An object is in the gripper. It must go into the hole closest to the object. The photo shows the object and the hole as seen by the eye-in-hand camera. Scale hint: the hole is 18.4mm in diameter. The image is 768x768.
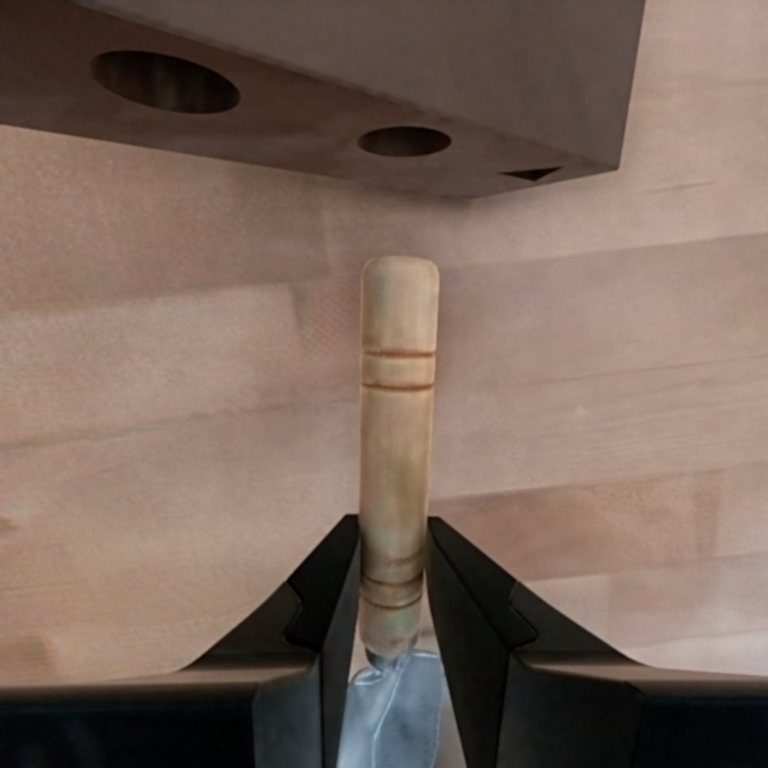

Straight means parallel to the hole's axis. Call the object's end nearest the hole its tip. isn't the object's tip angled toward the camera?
no

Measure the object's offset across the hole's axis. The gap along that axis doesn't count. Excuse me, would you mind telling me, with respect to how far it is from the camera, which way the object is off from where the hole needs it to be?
Too far from the camera
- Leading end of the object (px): (400,258)
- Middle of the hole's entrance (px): (403,143)
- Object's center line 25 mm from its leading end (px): (397,370)
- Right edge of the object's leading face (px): (435,258)
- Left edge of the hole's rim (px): (356,143)
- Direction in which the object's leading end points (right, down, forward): [0.02, -0.98, -0.19]
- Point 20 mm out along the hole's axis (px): (401,252)
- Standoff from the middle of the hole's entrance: 21.0 mm
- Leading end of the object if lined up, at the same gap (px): (401,257)
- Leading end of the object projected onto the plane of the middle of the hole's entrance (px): (402,150)
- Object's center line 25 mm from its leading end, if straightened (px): (398,368)
